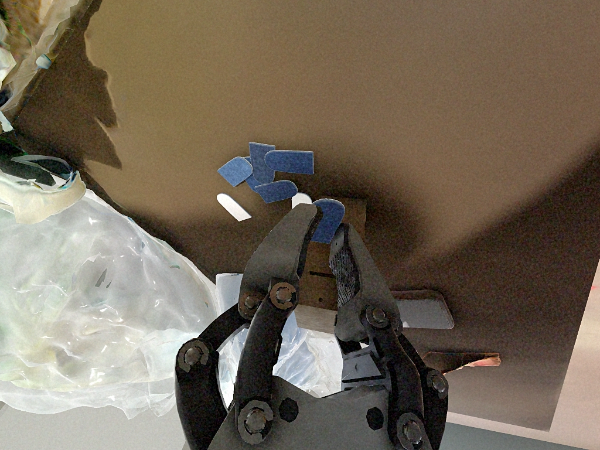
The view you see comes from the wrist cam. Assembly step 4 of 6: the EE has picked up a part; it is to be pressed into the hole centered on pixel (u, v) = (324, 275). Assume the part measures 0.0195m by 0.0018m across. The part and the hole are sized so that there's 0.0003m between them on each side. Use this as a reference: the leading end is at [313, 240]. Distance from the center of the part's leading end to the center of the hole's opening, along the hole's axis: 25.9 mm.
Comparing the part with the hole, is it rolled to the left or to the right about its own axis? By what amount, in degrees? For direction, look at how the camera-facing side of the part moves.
Right, 9°
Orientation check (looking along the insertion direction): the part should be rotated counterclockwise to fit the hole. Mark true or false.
False
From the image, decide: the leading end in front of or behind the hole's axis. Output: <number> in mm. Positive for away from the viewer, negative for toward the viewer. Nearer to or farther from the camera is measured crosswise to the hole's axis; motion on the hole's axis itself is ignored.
8.4
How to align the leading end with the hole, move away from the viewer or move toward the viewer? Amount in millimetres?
Toward, 8.4 mm
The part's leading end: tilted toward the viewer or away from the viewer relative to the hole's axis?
Away
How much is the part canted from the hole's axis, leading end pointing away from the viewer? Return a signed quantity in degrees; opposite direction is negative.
6
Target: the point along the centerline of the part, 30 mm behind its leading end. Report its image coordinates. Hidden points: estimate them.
[327, 209]
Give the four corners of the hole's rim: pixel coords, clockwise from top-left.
[309, 270], [341, 275], [340, 279], [308, 274]
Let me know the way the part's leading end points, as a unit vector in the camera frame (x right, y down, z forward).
[-0.19, 0.55, 0.81]
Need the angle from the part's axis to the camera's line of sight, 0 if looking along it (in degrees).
33°
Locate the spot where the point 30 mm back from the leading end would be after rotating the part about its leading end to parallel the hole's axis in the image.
[311, 203]
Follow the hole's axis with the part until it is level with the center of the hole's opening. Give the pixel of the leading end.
[314, 263]
